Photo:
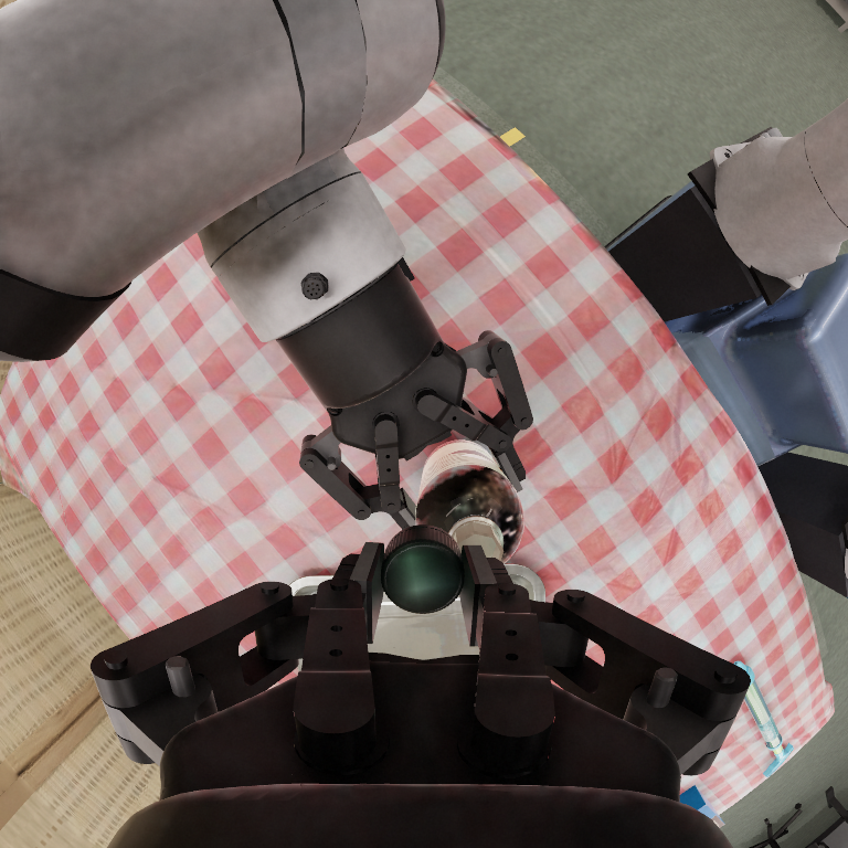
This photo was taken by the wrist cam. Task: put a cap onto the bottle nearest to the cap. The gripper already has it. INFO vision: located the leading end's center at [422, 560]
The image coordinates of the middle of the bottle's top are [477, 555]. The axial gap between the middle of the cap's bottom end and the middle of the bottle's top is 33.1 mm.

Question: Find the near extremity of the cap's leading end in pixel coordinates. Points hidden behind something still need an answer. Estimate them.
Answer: [418, 524]
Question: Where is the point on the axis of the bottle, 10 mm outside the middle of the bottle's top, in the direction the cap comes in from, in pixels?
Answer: [479, 564]
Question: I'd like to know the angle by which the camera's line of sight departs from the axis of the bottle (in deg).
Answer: 23
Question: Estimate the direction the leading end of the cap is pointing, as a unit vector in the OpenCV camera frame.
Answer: [0.00, -0.08, 1.00]
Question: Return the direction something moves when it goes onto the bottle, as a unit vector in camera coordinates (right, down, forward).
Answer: [0.03, -0.09, 1.00]
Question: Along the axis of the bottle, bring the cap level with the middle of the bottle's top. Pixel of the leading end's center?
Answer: [425, 532]
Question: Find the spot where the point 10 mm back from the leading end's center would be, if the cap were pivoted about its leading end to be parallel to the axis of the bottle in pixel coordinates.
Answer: [421, 571]
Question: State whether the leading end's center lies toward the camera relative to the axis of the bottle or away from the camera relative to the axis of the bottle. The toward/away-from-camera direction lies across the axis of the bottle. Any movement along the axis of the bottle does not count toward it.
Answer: Toward
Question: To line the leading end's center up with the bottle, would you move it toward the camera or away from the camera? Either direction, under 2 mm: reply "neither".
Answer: Away
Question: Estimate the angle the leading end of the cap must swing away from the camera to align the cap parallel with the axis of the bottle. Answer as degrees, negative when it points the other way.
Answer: 0
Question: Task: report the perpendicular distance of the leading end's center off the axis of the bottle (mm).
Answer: 27
